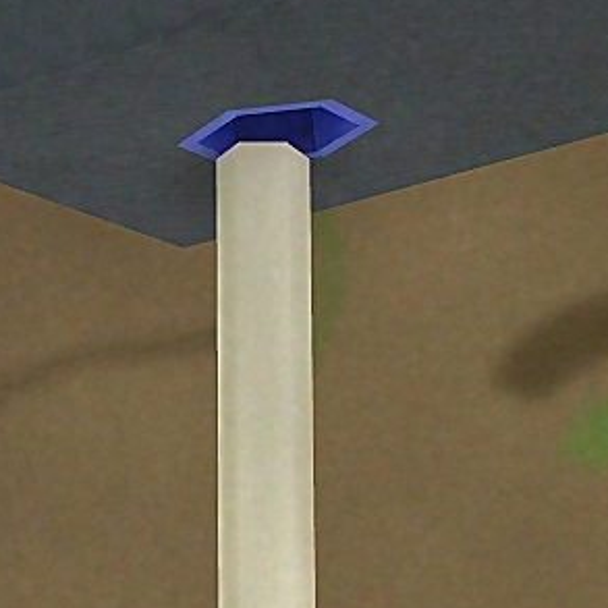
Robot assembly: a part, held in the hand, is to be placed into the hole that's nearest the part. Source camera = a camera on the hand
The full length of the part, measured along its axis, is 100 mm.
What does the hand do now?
Swing the part's rear end 6 degrees to the right and 6 degrees away from the viewer, pivoting on its leading end. Move the part 2 mm toward the viewer. Then guide it straight in.
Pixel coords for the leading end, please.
(263, 159)
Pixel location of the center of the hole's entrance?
(278, 134)
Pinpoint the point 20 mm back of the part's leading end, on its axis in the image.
(266, 533)
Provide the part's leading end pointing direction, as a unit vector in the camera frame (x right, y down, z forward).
[-0.02, -0.98, 0.19]
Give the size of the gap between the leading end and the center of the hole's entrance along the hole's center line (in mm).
1 mm
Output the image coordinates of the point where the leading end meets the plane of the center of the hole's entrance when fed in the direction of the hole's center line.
(261, 148)
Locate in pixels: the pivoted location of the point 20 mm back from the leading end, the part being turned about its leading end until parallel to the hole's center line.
(306, 539)
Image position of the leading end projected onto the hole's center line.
(279, 145)
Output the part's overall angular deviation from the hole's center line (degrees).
8 degrees
